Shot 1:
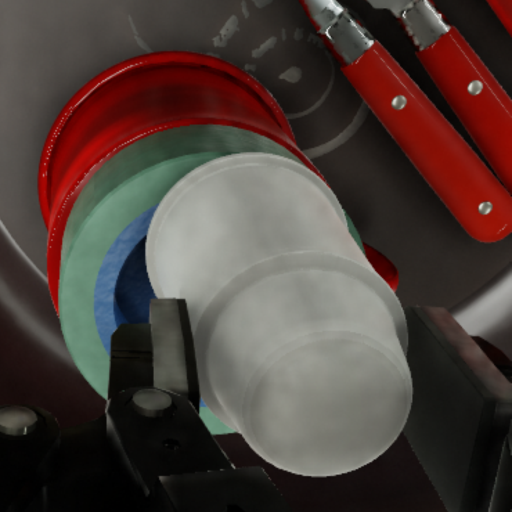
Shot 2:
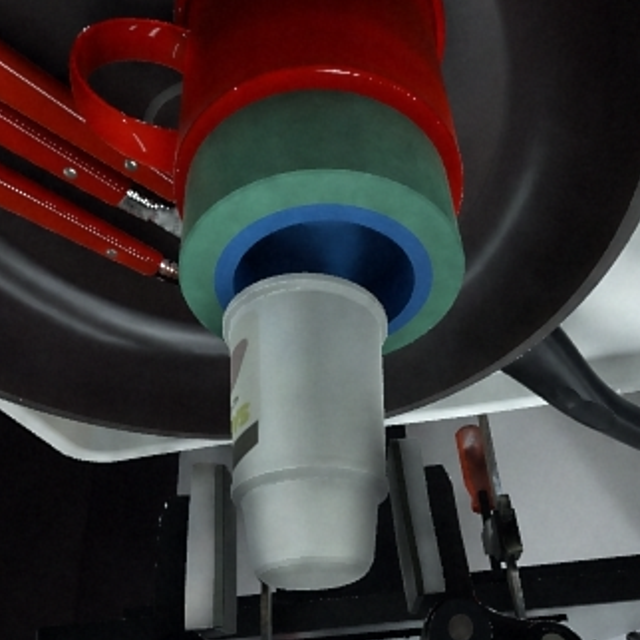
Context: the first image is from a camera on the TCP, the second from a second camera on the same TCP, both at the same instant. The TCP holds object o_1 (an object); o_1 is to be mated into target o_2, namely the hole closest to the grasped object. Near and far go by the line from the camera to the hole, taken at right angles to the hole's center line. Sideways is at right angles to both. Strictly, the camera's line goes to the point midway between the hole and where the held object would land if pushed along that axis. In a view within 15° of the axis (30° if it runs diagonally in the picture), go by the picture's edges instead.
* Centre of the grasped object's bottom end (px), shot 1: [245, 248]
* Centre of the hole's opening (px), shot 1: [213, 302]
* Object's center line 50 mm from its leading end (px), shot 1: [297, 349]
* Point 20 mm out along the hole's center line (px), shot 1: [226, 341]
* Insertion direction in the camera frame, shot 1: [0.02, -0.35, 0.94]
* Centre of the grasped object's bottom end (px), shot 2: [306, 328]
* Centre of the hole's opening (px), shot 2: [325, 290]
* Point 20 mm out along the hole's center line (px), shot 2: [329, 352]
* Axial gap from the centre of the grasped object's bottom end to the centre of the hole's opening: 1 mm
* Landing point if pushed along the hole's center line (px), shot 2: [306, 324]
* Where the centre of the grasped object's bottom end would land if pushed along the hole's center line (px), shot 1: [244, 247]

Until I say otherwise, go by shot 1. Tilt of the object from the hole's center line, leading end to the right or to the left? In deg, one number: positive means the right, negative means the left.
-1

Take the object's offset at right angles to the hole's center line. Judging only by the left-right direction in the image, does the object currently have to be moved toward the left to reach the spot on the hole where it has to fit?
Yes

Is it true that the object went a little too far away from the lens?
No

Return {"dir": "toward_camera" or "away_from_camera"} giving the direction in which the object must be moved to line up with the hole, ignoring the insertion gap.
{"dir": "away_from_camera"}

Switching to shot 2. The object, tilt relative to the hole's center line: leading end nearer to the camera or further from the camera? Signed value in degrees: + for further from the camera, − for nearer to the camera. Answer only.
0

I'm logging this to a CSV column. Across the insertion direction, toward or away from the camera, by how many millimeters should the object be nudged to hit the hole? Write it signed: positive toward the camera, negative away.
15

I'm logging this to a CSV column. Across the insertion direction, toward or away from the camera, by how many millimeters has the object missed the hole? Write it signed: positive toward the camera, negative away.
-15
